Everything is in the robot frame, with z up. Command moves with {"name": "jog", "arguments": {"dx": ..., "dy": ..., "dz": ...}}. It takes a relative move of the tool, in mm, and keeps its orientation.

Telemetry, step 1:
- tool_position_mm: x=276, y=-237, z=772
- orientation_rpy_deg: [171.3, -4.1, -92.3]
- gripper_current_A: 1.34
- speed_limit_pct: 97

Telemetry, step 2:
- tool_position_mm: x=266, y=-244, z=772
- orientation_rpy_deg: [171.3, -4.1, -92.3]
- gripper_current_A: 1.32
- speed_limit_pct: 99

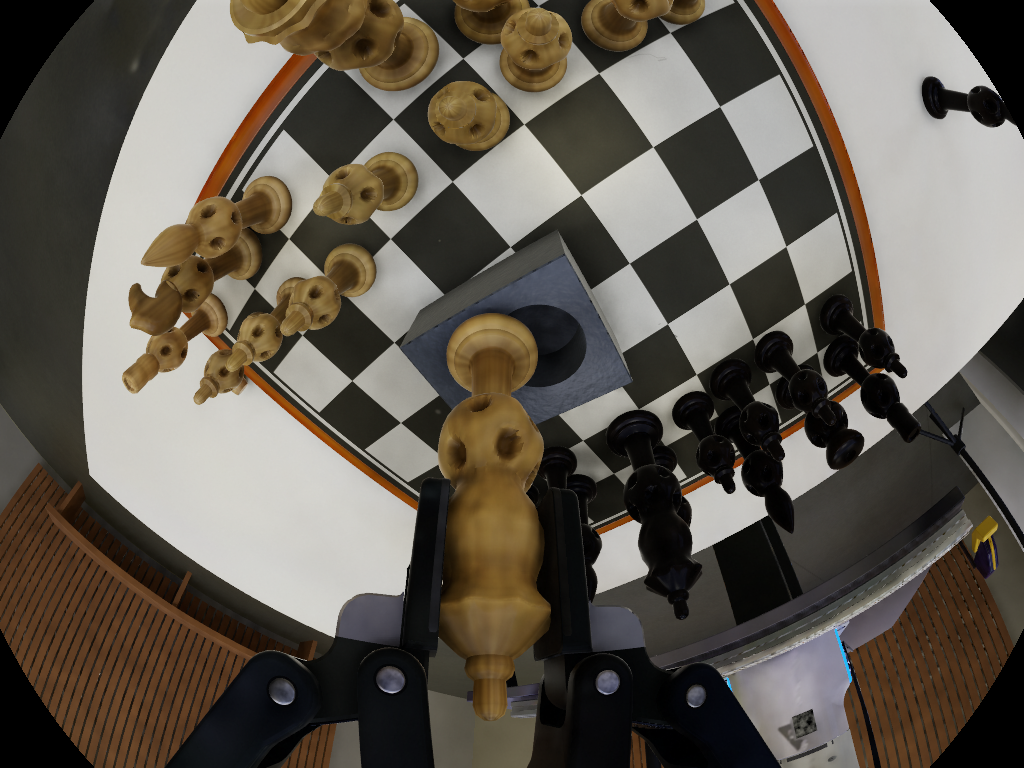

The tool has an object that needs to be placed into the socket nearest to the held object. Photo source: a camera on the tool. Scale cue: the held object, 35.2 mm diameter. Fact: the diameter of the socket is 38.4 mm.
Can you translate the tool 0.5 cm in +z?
{"name": "jog", "arguments": {"dx": 0, "dy": 0, "dz": 5}}
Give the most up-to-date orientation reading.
[171.3, -4.1, -92.3]
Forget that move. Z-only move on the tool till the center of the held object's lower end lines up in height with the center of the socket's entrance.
{"name": "jog", "arguments": {"dx": 0, "dy": 0, "dz": -5}}
